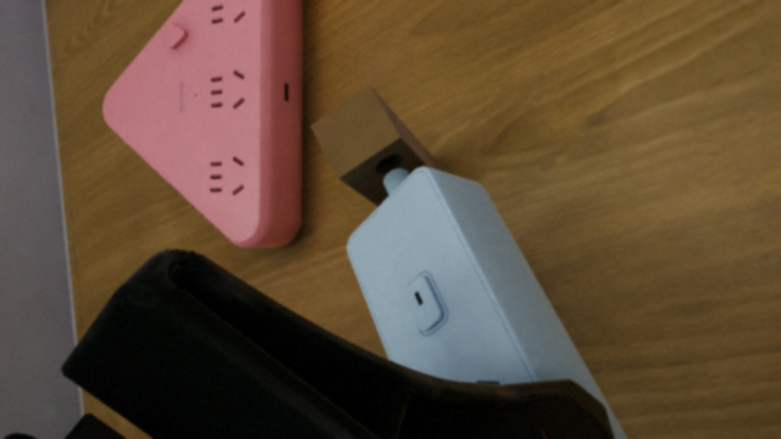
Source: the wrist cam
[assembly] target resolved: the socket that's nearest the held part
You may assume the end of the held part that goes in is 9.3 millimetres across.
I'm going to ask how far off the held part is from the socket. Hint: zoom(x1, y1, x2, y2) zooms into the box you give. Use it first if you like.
zoom(330, 120, 460, 250)
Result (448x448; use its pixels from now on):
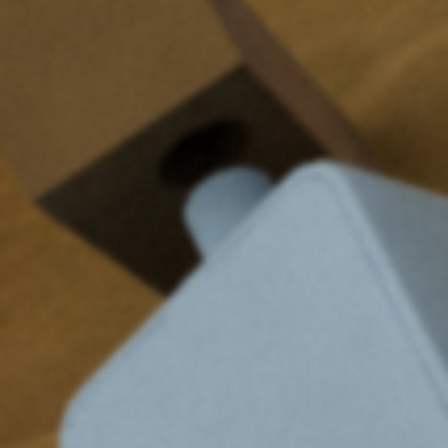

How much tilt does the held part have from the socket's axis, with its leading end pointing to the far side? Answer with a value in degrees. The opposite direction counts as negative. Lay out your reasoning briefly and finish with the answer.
If it were straight, the held part would be seen about 64° from end-on
It's seen about 55° from end-on
Its rear end leans 64 - 55 = 9° to the near side, so its leading end points to the far side
Final answer: +9

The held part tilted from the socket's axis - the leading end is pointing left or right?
right

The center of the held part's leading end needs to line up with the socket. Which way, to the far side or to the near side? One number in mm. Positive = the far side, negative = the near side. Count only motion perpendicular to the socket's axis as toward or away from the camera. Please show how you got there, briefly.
Leading end at (226, 196), socket at (205, 153)
Gap along the axis ≈ 3.0 mm
Pushed straight in, it lands at (212, 172)
Its miss has a component of 20.0 px to the far side
Scale that way ≈ 4.58 px/mm
Offset = 20.0 / 4.58 = 4.4 mm
Final answer: -4.4

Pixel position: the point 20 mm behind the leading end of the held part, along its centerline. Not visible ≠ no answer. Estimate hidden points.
(301, 352)

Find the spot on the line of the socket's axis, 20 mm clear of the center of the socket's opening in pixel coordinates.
(298, 318)

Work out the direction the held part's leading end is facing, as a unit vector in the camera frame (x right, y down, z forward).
[-0.35, -0.77, 0.53]

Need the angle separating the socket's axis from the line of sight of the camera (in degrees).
63°

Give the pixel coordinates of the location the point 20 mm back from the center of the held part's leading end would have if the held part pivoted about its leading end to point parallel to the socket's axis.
(318, 360)

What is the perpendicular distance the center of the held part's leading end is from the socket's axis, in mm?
4.4 mm
